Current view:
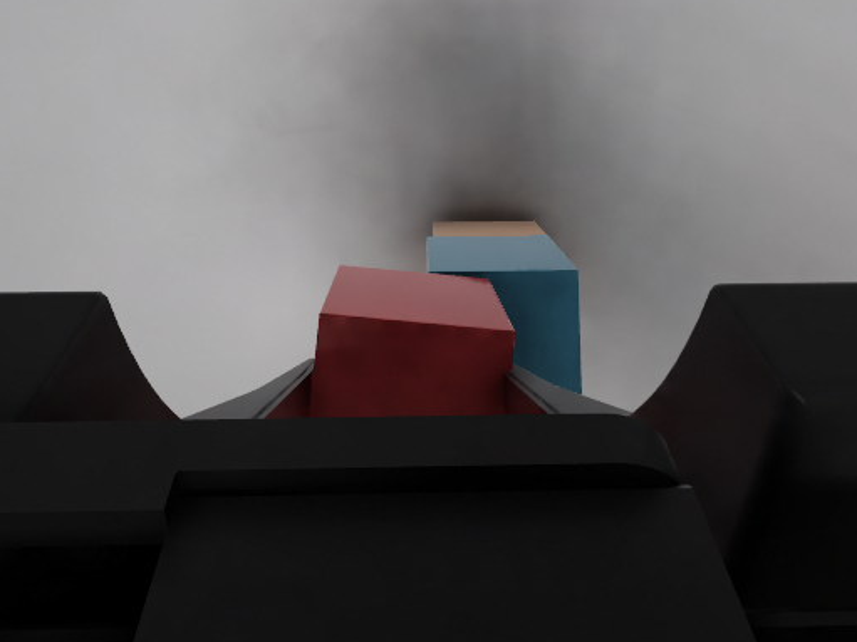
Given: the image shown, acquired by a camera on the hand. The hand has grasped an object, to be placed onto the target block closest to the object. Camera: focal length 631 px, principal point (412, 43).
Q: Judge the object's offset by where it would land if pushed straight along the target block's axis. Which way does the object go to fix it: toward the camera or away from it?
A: Away from the camera, 3.5 mm.

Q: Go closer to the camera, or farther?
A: Farther.

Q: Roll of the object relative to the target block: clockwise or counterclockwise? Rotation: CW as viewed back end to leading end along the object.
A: clockwise

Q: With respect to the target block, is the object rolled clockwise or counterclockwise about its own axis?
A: clockwise

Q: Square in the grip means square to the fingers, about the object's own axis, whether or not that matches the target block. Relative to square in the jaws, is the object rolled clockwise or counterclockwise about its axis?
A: clockwise

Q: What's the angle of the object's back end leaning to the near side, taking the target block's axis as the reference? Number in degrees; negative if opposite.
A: 2
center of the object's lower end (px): (406, 349)
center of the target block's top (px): (504, 348)
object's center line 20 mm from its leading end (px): (407, 383)
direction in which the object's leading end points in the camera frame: [-0.02, 0.10, 0.99]
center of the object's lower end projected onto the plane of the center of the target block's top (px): (406, 347)
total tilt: 3°
